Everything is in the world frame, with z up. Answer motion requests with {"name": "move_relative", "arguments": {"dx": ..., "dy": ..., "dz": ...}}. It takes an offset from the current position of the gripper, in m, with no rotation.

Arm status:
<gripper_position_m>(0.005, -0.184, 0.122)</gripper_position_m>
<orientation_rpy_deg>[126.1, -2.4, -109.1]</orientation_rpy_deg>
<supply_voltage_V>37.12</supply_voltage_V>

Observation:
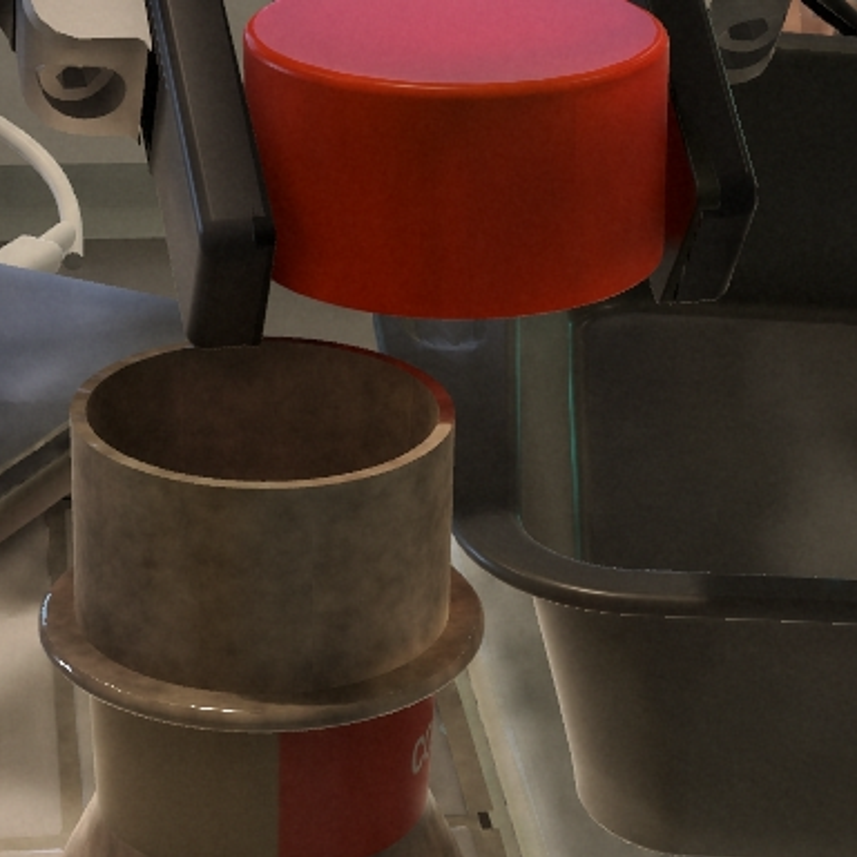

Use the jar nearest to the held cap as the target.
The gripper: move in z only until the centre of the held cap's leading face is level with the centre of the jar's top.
{"name": "move_relative", "arguments": {"dx": 0.000, "dy": 0.000, "dz": -0.010}}
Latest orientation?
[126.1, -2.4, -109.1]
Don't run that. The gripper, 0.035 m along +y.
{"name": "move_relative", "arguments": {"dx": 0.000, "dy": 0.035, "dz": 0.000}}
